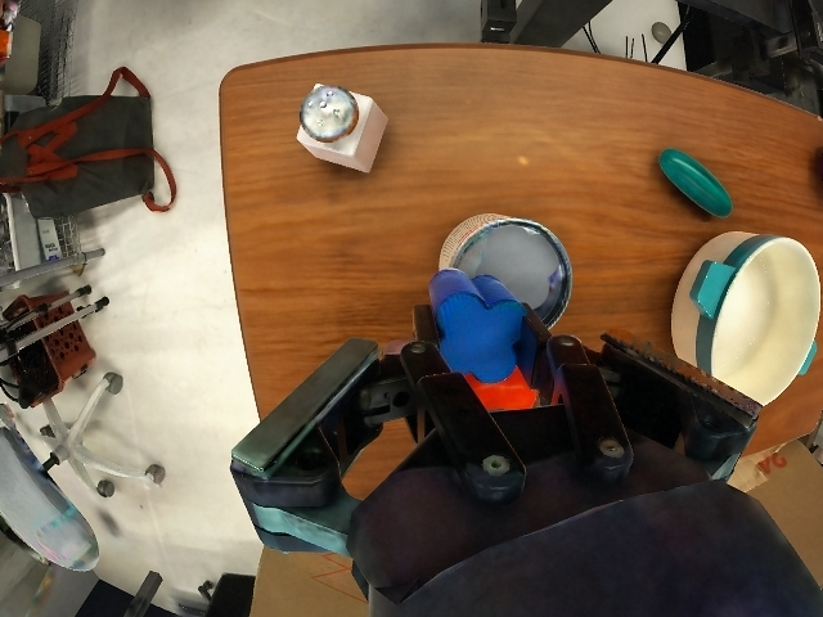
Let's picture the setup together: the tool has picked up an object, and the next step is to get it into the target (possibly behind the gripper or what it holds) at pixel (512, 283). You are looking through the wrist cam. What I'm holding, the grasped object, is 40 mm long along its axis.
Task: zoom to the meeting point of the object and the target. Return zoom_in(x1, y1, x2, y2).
zoom_in(280, 140, 590, 450)
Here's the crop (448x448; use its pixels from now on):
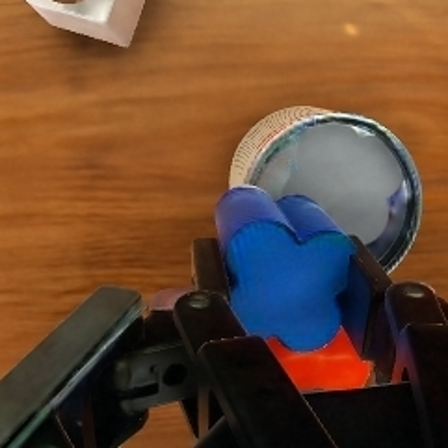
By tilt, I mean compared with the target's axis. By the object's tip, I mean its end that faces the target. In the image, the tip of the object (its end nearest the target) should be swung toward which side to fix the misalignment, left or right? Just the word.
right
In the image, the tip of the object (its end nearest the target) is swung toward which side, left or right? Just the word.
left
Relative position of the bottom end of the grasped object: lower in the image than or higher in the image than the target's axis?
lower
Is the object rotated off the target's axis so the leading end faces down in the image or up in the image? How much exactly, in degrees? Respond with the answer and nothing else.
up, 3°
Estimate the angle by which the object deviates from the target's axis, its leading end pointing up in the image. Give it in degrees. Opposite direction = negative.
3
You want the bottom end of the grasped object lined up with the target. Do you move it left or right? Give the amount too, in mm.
right, 24 mm
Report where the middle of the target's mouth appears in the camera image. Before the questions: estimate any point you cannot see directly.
[335, 208]
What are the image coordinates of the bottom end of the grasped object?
[264, 242]
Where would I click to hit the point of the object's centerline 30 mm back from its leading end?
[280, 276]
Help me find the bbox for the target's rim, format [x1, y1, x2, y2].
[250, 123, 413, 288]
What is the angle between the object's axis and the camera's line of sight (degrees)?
21°
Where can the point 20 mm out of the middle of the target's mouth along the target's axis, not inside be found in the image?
[350, 222]
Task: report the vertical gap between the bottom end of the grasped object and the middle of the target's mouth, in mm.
3 mm
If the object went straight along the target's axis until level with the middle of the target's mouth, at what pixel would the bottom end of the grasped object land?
[263, 240]
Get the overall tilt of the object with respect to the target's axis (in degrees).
4°
